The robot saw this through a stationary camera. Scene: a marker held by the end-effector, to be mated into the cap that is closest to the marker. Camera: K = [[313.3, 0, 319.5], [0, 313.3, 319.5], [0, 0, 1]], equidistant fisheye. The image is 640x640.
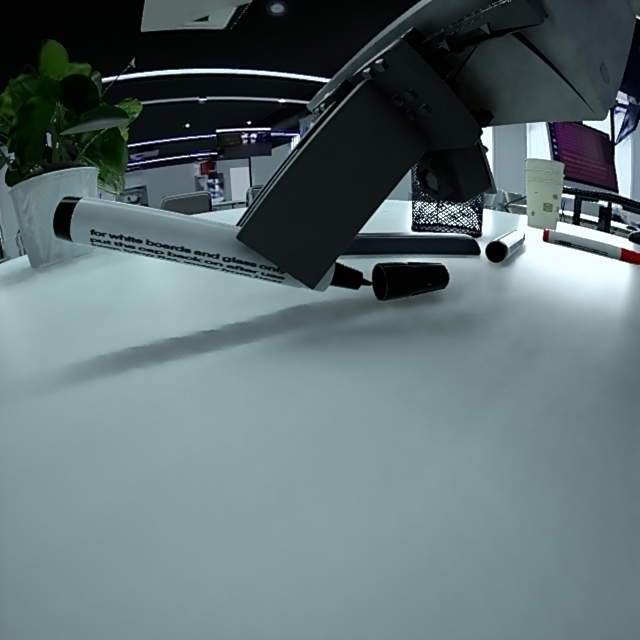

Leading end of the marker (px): (370, 283)
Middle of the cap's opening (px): (379, 282)
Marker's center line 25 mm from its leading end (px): (313, 268)
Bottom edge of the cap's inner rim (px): (381, 299)
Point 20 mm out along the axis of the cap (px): (332, 287)
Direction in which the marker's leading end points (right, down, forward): [0.91, 0.17, 0.38]
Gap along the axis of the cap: 3.9 mm
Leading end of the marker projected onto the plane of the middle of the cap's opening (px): (379, 282)
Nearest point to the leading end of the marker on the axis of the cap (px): (370, 283)
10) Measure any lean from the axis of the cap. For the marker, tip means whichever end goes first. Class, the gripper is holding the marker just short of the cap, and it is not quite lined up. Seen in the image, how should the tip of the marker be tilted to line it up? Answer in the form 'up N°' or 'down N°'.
up 18°
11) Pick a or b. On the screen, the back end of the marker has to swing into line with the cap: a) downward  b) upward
a
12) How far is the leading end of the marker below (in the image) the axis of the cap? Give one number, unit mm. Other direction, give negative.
0.1
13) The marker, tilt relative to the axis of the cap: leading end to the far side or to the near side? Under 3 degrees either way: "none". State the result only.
Far side
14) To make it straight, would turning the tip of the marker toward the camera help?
Yes
